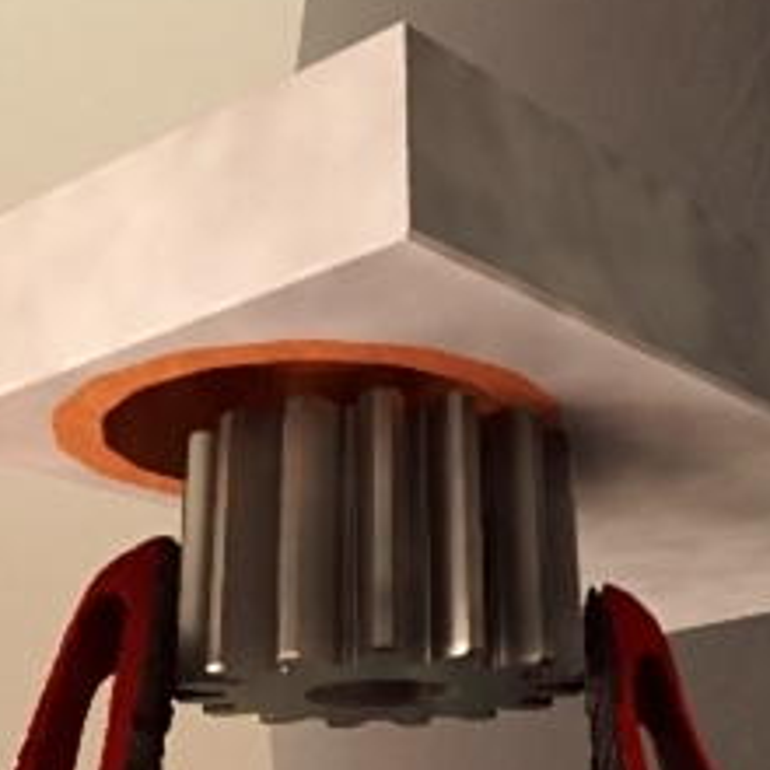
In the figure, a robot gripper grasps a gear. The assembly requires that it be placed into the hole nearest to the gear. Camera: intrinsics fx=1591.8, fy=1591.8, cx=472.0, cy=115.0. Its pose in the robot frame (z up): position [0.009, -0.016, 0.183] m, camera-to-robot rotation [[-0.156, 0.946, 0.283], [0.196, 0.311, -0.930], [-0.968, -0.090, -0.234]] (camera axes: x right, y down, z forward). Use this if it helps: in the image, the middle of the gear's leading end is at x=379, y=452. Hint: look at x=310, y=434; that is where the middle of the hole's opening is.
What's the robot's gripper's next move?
Move the gear 7.4 mm to the left and 5.9 mm toward the viewer. Then push it straight in.

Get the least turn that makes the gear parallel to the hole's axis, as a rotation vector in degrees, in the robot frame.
[0, 0, 0]

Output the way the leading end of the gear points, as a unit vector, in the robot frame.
[-0.68, -0.74, -0.01]

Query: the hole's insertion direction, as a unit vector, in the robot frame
[-0.68, -0.74, 0.00]

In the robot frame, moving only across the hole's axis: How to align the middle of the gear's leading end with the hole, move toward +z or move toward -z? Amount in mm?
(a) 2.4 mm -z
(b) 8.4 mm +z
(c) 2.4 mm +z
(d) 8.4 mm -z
b

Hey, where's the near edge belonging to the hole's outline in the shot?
x=306, y=359

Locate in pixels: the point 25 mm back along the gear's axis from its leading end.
x=380, y=691

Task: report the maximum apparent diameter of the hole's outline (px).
412 px

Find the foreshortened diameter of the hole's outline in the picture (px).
133 px

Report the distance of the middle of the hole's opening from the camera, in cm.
17.4 cm

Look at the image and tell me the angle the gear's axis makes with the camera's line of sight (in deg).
72 degrees

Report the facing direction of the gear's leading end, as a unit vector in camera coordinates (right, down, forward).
[-0.03, -0.87, 0.50]

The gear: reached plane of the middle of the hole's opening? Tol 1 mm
Yes

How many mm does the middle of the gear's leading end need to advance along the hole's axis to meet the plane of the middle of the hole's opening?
0.2 mm

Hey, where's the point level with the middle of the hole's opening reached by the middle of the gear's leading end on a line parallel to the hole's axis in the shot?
x=379, y=450

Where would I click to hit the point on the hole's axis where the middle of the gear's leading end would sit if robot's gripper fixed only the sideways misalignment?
x=310, y=436
